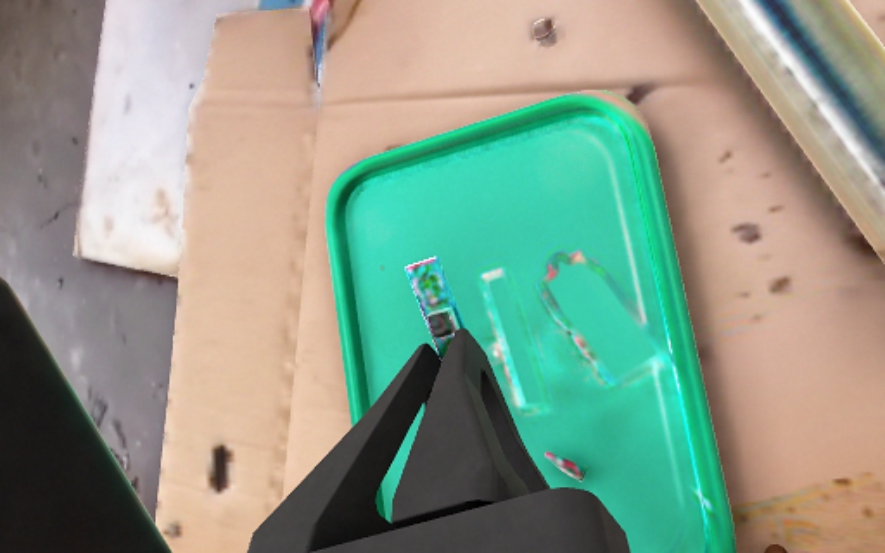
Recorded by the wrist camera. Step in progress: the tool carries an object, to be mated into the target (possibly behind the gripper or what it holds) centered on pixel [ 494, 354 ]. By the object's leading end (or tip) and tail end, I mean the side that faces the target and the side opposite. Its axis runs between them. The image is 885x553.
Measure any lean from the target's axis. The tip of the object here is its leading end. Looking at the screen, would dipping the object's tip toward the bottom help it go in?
Yes
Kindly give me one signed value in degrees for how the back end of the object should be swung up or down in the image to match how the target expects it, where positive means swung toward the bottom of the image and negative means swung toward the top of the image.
-16°
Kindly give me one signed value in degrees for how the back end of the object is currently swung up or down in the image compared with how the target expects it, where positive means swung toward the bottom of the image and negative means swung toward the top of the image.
+16°
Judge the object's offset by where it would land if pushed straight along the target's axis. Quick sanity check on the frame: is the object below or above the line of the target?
Above
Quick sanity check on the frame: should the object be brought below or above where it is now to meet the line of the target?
Below
